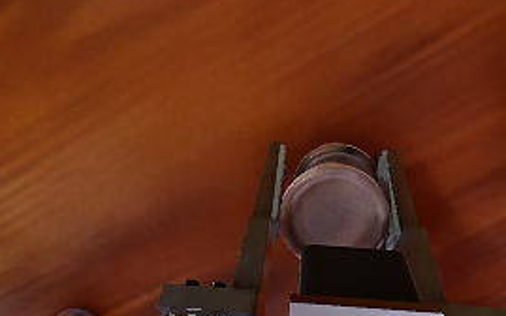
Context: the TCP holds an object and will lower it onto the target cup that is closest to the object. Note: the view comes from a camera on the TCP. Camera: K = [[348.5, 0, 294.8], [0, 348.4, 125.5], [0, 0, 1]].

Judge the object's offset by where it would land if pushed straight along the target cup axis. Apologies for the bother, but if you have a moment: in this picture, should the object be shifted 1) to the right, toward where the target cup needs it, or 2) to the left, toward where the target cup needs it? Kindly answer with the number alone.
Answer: 1

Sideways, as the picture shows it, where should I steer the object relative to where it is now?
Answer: Further right

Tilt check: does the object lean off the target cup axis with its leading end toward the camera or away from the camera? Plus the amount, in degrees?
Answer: Away, 3°

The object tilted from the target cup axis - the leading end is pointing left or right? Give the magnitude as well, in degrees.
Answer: Left, 1°
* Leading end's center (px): (330, 194)
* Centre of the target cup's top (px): (337, 189)
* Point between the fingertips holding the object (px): (332, 157)
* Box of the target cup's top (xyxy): [292, 146, 383, 230]
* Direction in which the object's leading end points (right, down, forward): [0.04, -0.18, 0.98]
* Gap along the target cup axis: 5.2 mm
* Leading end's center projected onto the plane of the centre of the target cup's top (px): (329, 189)
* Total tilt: 3°
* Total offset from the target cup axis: 3.5 mm
